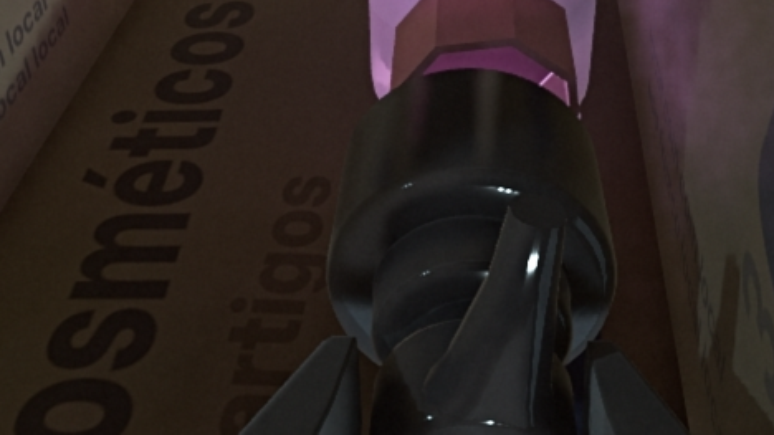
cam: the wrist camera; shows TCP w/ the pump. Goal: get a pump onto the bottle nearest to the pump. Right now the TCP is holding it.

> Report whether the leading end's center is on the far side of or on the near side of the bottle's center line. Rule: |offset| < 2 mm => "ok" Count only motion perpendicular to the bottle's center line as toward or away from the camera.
ok
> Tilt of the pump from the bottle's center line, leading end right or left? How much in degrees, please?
0°
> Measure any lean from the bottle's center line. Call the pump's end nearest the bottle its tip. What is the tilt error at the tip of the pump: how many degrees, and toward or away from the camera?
4° away from the camera
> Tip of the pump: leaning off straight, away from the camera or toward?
Away
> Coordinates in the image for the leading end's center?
(470, 176)
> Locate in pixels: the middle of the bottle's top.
(486, 119)
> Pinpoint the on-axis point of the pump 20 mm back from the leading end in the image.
(471, 278)
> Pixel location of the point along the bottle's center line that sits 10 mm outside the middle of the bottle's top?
(487, 163)
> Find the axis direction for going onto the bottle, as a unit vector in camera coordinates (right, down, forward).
[0.01, -0.49, 0.87]
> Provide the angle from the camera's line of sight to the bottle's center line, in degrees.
38
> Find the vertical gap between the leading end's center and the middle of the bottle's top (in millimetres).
12.0
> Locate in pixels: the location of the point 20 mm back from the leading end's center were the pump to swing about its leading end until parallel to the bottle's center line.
(472, 285)
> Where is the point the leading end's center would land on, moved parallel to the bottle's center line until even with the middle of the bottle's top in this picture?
(469, 122)
